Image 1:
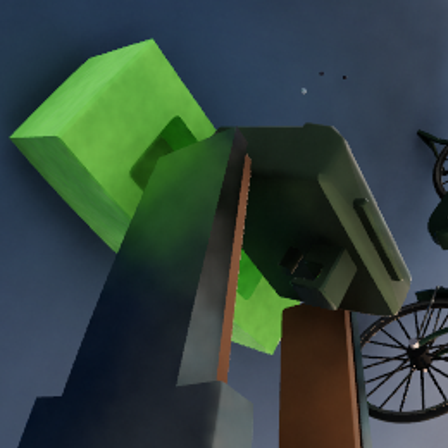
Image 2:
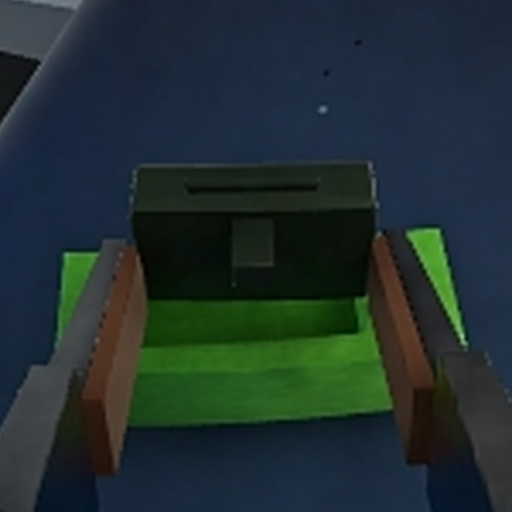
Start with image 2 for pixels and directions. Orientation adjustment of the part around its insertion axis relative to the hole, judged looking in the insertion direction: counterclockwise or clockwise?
counterclockwise
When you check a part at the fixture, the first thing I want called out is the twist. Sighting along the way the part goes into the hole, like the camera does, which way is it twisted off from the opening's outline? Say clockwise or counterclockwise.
clockwise
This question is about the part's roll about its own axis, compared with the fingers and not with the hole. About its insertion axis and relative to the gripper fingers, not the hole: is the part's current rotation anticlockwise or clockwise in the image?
clockwise
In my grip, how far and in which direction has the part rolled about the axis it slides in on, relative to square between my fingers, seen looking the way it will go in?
2° clockwise
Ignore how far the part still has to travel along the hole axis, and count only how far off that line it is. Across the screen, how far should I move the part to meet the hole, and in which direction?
2.3 mm to the left
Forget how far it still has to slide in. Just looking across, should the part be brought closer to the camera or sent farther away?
closer
